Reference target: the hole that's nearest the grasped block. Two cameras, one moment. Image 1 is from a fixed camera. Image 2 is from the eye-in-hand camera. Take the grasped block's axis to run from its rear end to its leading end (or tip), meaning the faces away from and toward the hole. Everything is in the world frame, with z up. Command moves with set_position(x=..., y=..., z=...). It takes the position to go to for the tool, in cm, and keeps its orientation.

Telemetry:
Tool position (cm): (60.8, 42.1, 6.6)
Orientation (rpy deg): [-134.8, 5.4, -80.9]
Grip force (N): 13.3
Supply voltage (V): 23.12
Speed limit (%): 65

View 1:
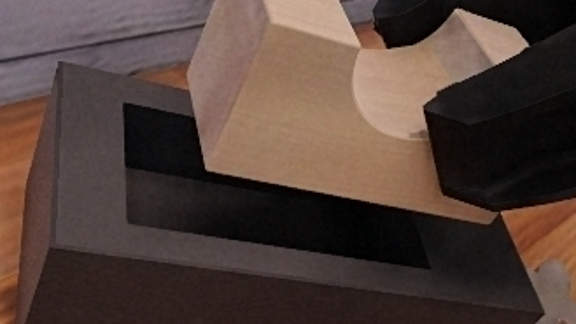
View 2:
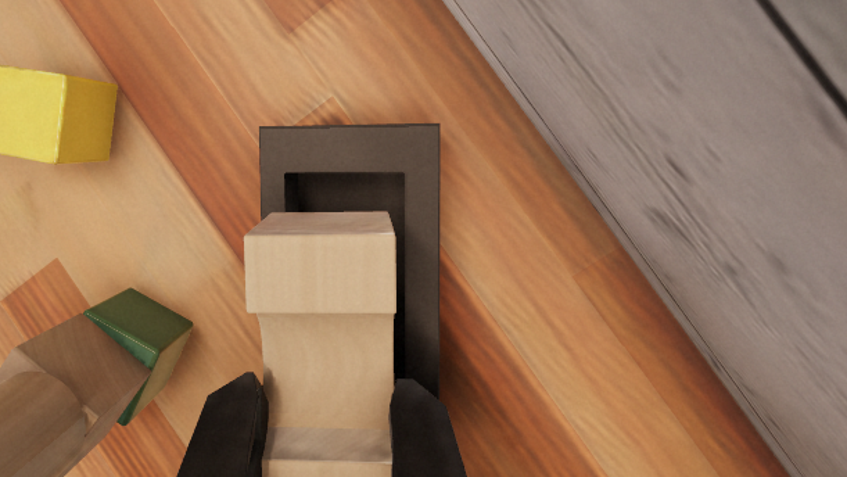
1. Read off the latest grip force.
13.3 N

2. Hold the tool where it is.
set_position(x=60.8, y=42.1, z=6.6)
